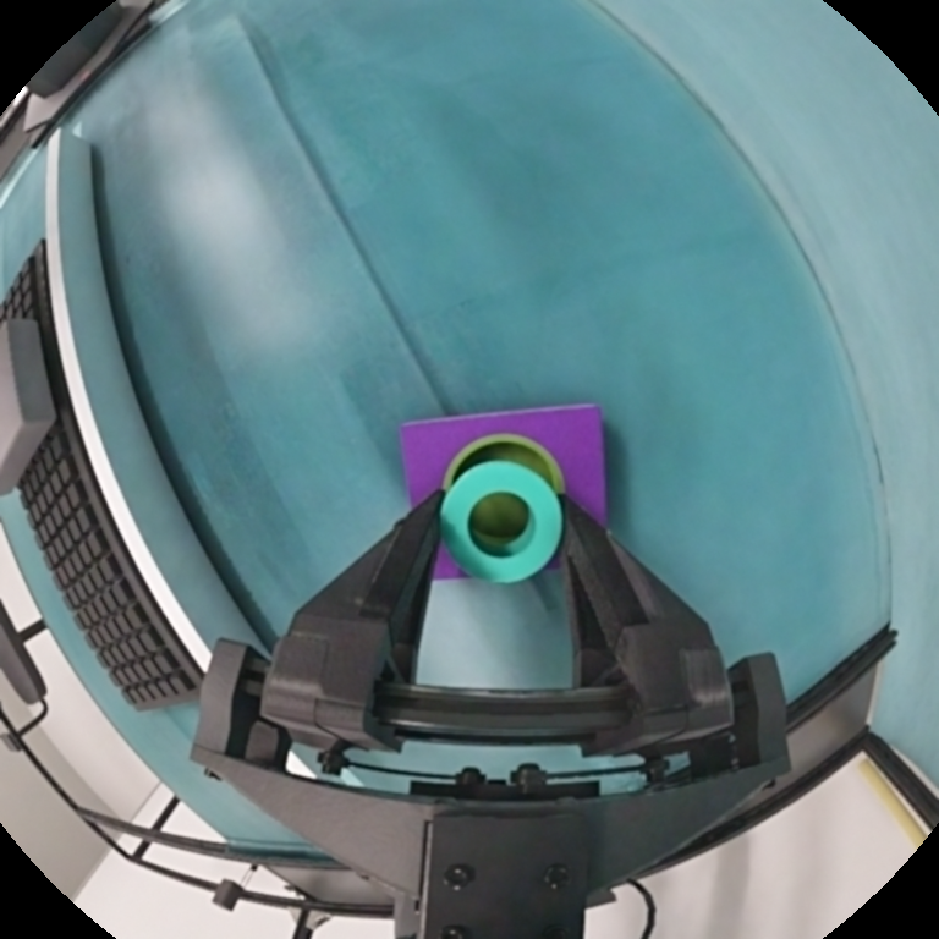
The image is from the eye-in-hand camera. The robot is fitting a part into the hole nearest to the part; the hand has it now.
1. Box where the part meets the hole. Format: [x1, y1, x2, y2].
[410, 400, 620, 610]
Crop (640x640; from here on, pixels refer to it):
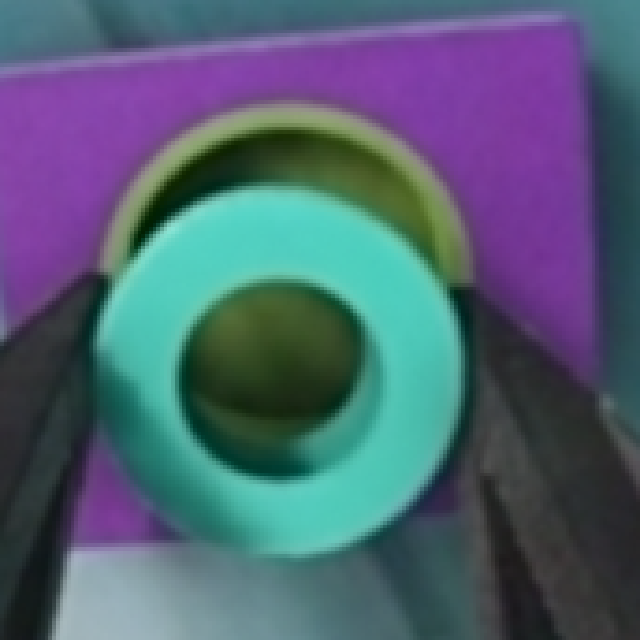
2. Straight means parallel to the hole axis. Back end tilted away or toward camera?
toward
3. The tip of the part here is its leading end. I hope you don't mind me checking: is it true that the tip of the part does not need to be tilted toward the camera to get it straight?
No
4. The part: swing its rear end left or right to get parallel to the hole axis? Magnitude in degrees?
left, 1°
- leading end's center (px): [273, 352]
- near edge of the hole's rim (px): [265, 127]
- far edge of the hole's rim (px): [306, 446]
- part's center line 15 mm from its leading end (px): [278, 374]
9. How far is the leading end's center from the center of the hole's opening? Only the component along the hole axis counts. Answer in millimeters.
Unclear when looking along the axis: about 0 to 16 mm. A side view would settle it.
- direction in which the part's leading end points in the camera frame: [0.04, -0.06, 1.00]
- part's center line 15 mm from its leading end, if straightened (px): [277, 389]
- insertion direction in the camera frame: [0.04, -0.18, 0.98]
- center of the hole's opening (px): [287, 292]
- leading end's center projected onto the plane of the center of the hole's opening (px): [272, 340]
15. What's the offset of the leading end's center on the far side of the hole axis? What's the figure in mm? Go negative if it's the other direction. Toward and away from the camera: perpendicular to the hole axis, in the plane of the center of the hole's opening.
6
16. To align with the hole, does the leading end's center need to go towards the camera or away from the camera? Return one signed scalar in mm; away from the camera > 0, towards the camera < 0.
-6
